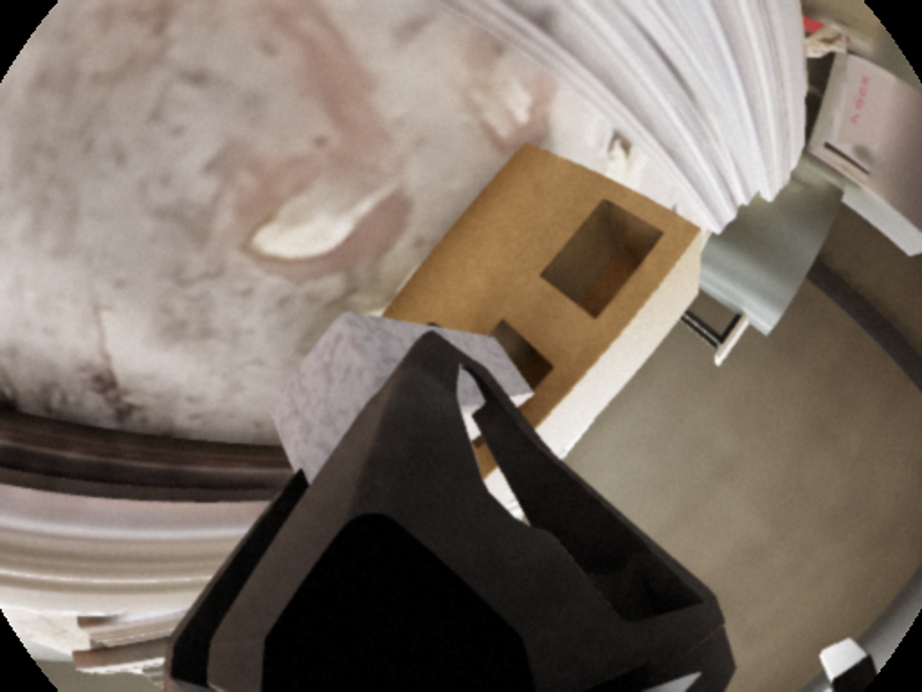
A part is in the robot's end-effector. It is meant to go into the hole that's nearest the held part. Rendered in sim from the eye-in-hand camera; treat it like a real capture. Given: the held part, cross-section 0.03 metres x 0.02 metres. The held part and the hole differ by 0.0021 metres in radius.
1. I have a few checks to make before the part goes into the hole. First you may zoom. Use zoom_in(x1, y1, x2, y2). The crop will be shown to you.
zoom_in(260, 250, 600, 590)
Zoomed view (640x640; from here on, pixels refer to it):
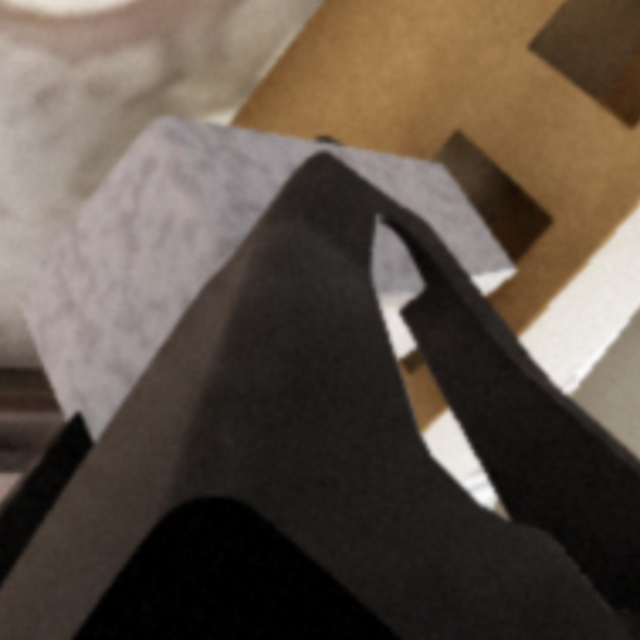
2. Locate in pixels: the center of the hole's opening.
[435, 250]
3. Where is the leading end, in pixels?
[411, 272]
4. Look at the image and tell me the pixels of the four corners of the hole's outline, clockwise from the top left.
[457, 128], [555, 219], [410, 376], [332, 274]
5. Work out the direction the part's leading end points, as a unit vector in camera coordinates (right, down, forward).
[0.50, 0.05, 0.86]
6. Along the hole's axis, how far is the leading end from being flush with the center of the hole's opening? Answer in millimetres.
5 mm
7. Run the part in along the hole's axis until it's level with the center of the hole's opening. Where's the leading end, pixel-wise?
[426, 277]
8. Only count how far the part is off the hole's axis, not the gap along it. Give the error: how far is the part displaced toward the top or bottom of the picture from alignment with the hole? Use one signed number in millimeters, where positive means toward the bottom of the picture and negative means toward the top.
+5 mm
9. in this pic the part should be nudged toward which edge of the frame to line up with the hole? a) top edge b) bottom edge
a
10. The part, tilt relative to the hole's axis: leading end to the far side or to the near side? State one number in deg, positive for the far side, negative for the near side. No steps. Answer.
5.9
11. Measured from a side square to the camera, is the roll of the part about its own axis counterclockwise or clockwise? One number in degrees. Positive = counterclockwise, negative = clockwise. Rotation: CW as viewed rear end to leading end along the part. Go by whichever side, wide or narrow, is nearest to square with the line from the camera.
28.0
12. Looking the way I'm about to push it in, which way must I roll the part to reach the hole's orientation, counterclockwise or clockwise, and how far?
Counterclockwise, 11.7°.
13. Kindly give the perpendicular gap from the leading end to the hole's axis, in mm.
5 mm
